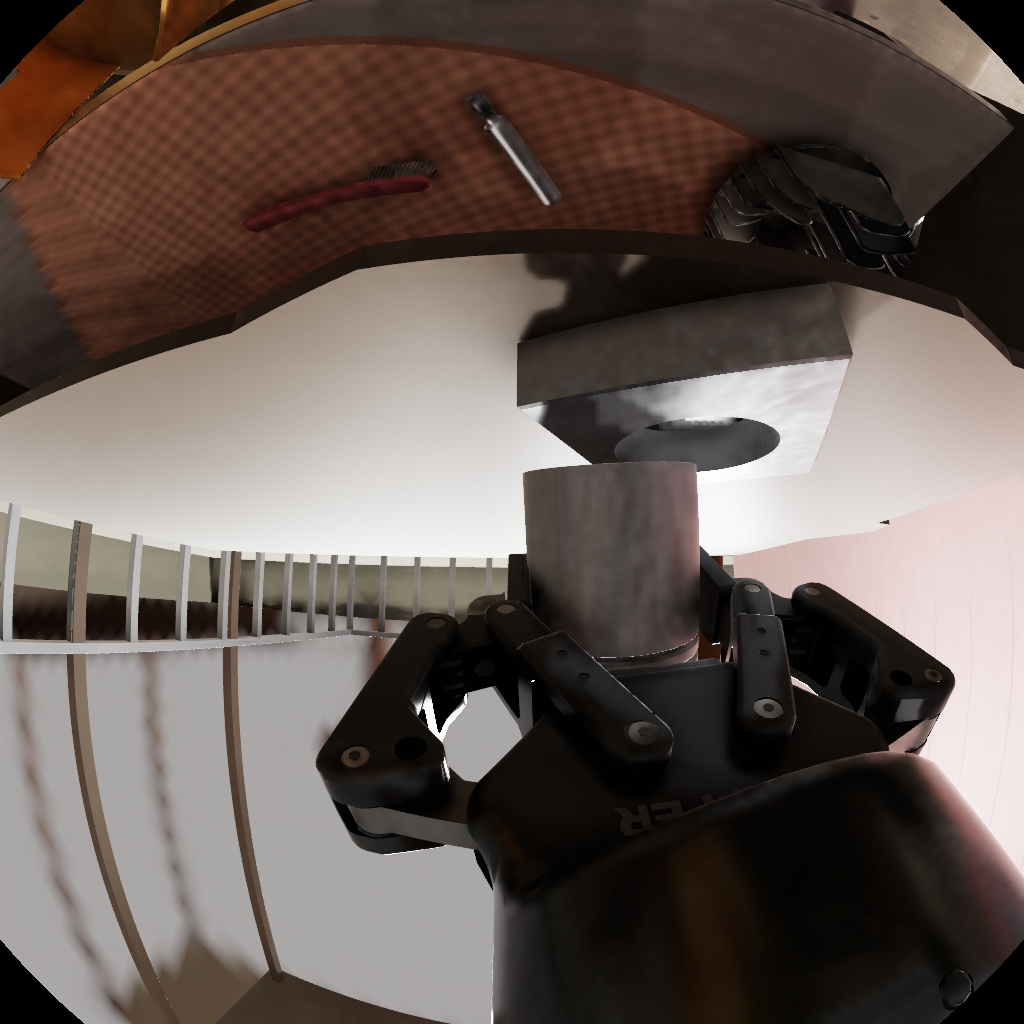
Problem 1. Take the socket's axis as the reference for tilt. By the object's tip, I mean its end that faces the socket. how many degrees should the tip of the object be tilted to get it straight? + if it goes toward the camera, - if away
-13°
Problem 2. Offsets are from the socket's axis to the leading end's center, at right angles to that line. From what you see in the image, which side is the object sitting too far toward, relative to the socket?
The left
